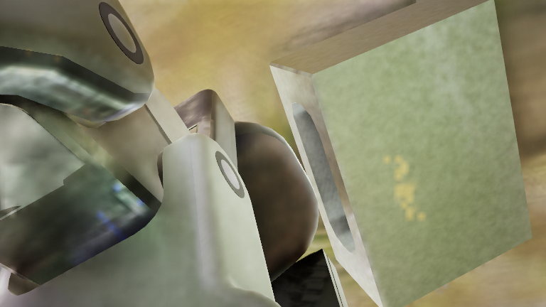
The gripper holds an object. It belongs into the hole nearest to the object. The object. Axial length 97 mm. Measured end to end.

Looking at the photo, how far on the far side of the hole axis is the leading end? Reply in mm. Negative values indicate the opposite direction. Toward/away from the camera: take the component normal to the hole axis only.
0.5

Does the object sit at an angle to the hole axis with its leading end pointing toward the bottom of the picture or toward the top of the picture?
Up

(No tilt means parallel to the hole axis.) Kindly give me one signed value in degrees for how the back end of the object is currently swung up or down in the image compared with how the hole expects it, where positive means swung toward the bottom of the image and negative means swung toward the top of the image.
+13°

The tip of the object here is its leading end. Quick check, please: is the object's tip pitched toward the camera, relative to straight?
No
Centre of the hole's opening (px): [324, 181]
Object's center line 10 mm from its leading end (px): [263, 189]
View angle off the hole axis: 76°
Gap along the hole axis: 3.7 mm
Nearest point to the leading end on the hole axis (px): [309, 187]
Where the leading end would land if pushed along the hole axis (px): [312, 156]
